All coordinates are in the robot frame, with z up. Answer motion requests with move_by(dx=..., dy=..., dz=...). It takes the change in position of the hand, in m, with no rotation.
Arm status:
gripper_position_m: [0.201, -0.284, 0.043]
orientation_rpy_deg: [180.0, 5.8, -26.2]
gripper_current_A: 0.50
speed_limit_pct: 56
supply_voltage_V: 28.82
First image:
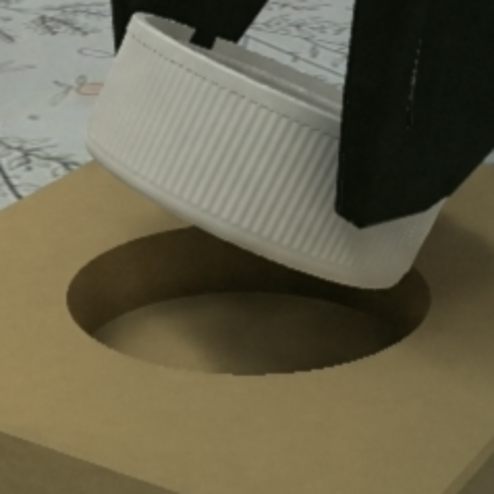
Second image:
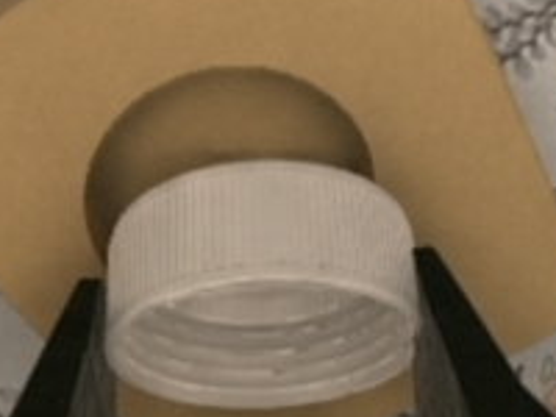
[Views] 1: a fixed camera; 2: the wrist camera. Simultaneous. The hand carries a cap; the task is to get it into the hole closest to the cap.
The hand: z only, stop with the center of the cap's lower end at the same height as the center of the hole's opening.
move_by(dx=0.000, dy=0.000, dz=-0.009)
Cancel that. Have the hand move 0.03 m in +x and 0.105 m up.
move_by(dx=0.030, dy=0.000, dz=0.105)
